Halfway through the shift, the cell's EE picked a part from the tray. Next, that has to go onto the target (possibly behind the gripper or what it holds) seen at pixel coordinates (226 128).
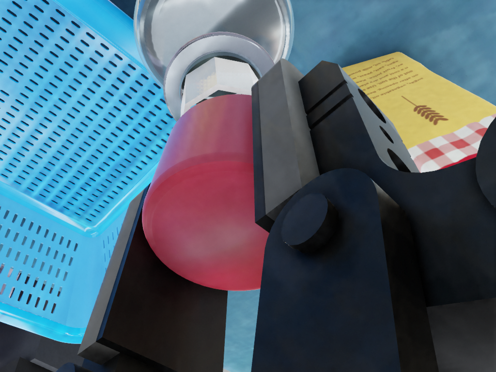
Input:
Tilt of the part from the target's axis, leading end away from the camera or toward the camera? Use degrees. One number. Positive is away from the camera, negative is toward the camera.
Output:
1
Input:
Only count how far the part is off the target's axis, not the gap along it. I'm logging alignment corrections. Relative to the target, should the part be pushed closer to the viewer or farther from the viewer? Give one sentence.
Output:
It should be pushed farther from the viewer.
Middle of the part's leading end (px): (240, 162)
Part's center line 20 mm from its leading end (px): (231, 233)
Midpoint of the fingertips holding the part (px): (239, 182)
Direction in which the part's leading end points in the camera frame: [0.05, -0.61, 0.79]
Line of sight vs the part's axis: 35 deg
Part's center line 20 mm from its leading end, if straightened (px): (250, 233)
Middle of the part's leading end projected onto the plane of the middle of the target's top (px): (231, 103)
